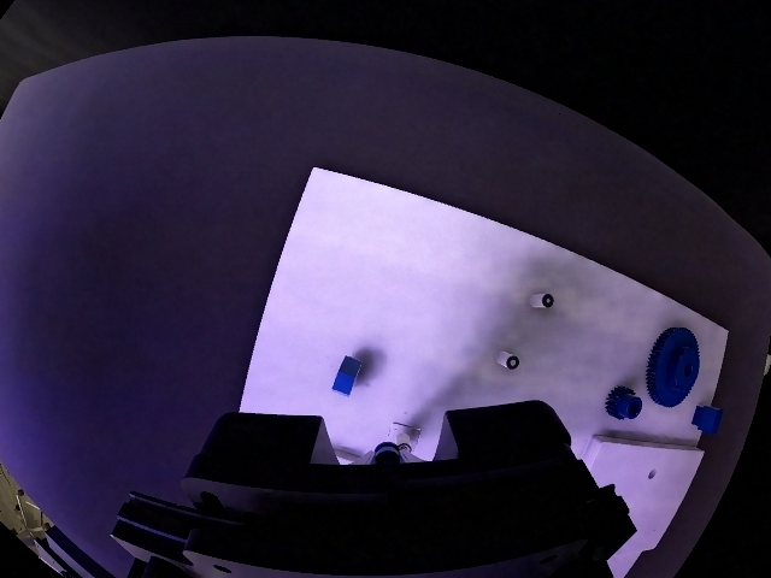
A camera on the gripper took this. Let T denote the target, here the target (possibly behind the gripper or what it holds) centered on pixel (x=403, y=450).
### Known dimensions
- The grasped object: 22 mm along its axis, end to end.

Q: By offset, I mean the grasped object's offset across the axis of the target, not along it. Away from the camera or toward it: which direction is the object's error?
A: Toward the camera.

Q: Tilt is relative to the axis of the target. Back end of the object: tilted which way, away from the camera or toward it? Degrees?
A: Toward the camera, 8°

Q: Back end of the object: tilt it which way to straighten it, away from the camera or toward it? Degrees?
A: Away from the camera, 8°

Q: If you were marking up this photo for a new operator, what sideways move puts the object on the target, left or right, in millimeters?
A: Right, 9 mm
